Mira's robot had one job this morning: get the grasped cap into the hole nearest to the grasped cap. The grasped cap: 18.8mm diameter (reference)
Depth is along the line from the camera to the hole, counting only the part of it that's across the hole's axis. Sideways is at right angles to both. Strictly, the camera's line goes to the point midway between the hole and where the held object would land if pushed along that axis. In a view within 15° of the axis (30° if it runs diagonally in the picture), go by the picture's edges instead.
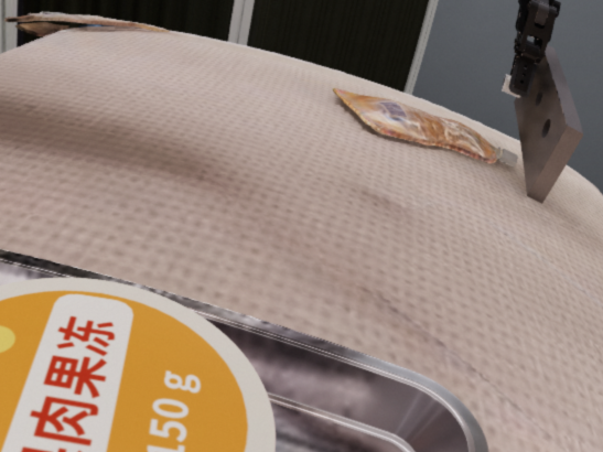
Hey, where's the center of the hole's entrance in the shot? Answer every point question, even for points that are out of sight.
[539, 98]

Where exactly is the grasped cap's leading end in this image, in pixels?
[522, 90]

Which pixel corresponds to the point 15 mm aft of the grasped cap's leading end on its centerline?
[508, 84]

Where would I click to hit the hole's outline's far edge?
[536, 96]

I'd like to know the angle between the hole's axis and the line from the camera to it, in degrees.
74

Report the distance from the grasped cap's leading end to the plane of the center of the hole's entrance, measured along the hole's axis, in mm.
19.8

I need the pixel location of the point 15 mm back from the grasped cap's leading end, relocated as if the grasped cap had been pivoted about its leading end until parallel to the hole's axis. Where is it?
[509, 83]

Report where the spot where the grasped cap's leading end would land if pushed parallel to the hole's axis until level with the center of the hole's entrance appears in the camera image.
[539, 98]

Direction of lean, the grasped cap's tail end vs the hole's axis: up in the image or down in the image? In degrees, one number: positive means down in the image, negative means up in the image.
2

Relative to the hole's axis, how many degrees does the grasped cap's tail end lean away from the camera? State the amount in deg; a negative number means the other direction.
8

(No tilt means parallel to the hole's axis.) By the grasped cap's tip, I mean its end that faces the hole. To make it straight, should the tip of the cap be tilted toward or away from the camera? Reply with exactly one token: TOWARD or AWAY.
AWAY
